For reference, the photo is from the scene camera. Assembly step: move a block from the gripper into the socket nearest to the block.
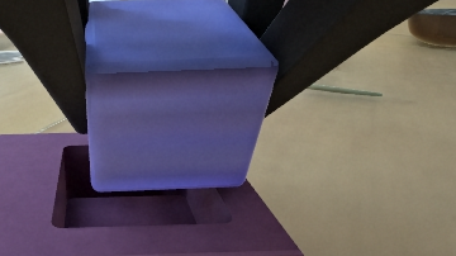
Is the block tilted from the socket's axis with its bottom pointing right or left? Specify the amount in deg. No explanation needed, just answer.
1° left

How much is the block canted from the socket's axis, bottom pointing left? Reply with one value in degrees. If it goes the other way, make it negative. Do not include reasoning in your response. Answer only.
+1

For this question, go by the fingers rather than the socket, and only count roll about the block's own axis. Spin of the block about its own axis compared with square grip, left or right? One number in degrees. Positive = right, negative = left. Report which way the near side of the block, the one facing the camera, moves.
+1

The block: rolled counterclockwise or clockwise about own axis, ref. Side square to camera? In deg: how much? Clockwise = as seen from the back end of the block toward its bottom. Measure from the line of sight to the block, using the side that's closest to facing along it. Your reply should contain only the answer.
11° counterclockwise

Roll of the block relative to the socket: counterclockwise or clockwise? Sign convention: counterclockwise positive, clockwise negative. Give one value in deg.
0

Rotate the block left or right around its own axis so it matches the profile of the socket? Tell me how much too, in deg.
0°

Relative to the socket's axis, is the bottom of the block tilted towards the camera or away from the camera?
away

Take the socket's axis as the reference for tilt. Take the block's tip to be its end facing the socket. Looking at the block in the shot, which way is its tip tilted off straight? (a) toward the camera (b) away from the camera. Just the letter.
b

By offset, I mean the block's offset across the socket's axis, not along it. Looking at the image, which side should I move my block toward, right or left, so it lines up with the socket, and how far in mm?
Left, 5 mm

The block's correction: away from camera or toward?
Toward the camera.

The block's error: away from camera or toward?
Away from the camera.
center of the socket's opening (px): (133, 176)
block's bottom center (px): (156, 141)
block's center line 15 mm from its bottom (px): (162, 81)
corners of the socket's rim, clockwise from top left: (63, 145), (189, 142), (235, 223), (50, 228)
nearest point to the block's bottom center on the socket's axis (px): (133, 151)
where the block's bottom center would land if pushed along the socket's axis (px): (155, 166)
